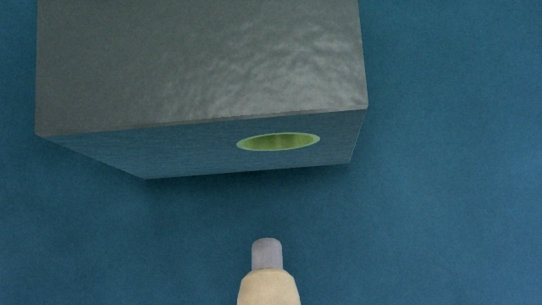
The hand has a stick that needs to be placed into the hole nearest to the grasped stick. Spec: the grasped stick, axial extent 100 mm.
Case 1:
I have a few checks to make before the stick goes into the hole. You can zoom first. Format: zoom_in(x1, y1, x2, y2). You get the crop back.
zoom_in(100, 25, 380, 305)
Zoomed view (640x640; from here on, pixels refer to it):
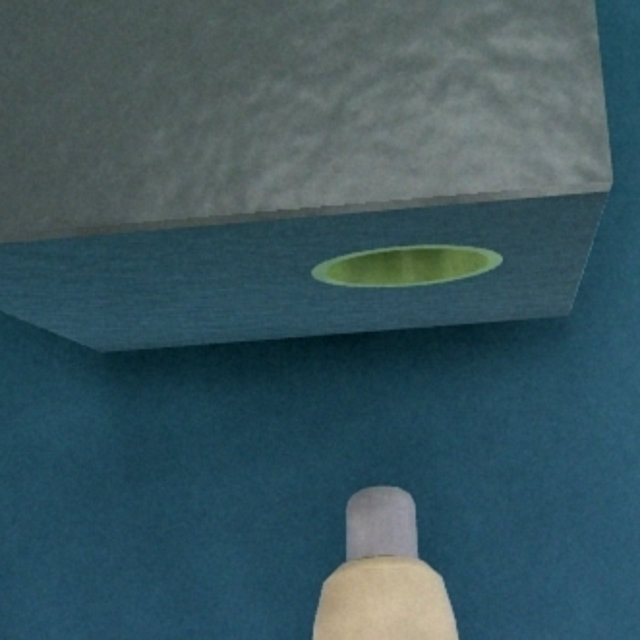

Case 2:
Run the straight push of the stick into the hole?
Not yet. Tilt the stick's rear end 16 deg away from the viewer, pivoting on its leading end. Shift the stick 4 mm to the right. Then push it straight in.
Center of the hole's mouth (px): (406, 267)
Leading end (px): (380, 491)
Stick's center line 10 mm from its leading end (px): (383, 603)
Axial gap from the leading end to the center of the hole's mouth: 21 mm
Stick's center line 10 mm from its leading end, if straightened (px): (387, 605)
